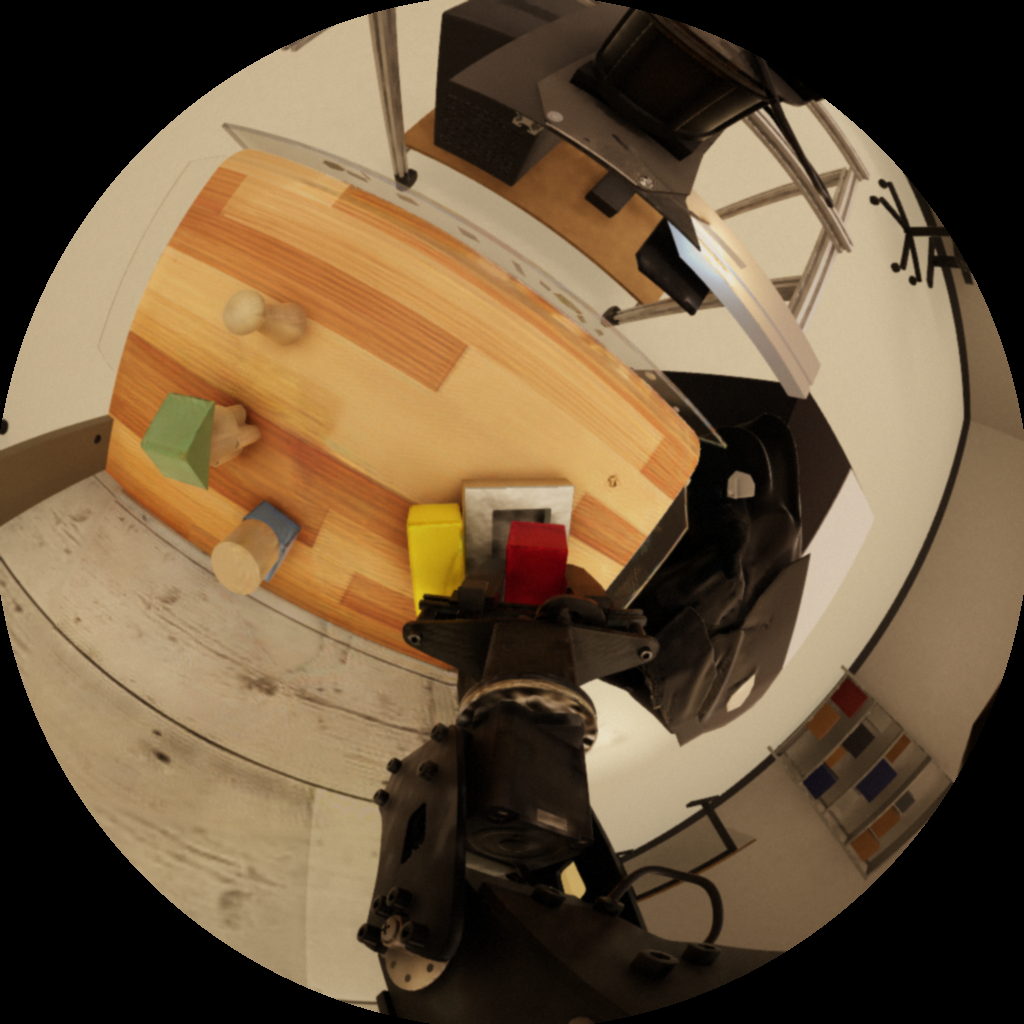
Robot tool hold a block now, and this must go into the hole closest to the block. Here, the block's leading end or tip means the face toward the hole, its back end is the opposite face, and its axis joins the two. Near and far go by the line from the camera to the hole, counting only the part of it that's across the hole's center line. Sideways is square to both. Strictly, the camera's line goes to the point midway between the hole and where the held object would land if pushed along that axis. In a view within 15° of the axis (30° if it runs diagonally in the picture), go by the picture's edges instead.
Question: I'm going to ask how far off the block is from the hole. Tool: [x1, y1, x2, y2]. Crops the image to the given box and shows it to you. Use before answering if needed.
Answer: [420, 470, 630, 680]
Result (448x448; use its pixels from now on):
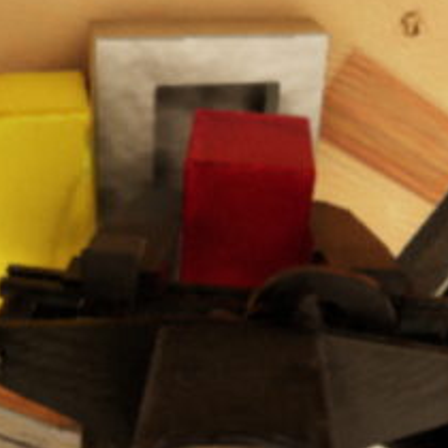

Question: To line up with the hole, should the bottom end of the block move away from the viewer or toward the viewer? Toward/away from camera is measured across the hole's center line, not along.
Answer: toward

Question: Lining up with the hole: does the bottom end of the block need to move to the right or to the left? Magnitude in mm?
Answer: left, 5.1 mm

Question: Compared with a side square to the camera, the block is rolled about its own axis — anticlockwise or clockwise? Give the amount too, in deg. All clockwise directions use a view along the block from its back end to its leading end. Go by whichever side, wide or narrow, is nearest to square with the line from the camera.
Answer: clockwise, 2 degrees

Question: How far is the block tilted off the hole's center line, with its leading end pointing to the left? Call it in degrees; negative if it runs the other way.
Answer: -15

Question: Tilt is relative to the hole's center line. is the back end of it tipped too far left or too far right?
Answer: left

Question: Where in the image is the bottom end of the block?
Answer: (243, 214)

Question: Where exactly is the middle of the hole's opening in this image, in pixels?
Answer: (212, 194)

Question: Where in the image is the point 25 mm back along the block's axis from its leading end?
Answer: (240, 268)

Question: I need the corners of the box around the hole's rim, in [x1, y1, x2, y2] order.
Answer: [150, 81, 280, 294]

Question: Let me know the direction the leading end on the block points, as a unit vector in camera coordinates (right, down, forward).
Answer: [0.08, -0.37, 0.93]

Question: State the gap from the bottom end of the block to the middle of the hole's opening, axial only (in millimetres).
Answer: 9.5 mm

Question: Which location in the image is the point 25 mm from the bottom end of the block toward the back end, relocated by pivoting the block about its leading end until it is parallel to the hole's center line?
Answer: (269, 267)

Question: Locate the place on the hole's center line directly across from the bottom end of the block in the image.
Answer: (220, 211)

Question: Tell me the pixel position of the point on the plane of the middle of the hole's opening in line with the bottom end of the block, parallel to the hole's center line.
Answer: (234, 197)
